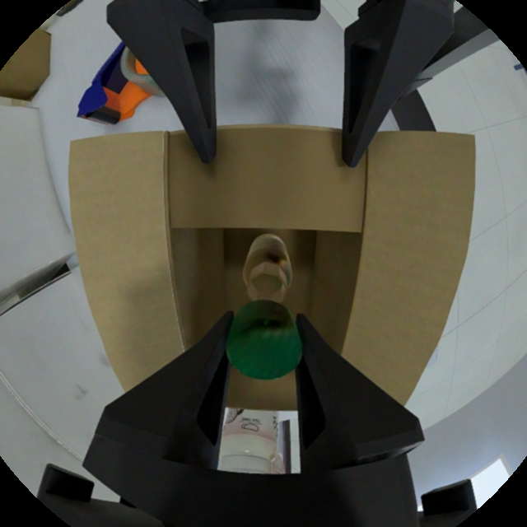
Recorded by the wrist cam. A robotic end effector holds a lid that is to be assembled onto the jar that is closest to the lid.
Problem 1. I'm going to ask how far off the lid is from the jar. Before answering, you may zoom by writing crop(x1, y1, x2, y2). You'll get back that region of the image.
crop(210, 240, 360, 390)
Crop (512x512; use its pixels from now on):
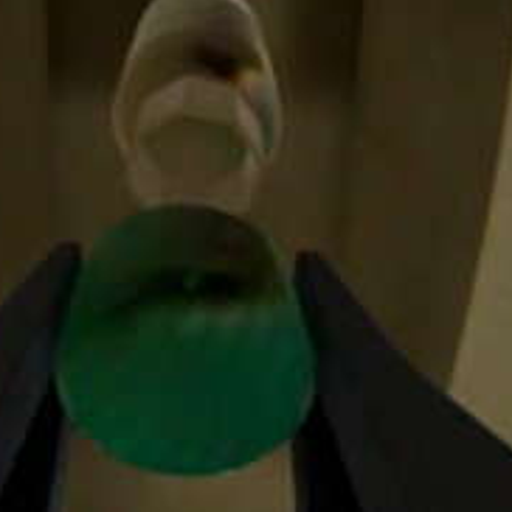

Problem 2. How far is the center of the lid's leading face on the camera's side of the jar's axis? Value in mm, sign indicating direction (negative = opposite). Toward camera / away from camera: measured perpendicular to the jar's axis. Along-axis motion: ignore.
-3.8

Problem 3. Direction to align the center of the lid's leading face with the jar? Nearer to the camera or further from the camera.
Nearer

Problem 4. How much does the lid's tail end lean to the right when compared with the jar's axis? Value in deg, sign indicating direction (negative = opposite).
+1

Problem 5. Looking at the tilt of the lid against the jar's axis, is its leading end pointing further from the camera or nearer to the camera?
Further

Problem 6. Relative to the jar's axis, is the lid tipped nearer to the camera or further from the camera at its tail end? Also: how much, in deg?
Nearer, 8°
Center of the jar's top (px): [193, 173]
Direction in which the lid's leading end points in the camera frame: [0.02, -0.19, 0.98]
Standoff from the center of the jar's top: 36.8 mm
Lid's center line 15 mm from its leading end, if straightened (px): [179, 368]
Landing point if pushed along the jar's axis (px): [194, 191]
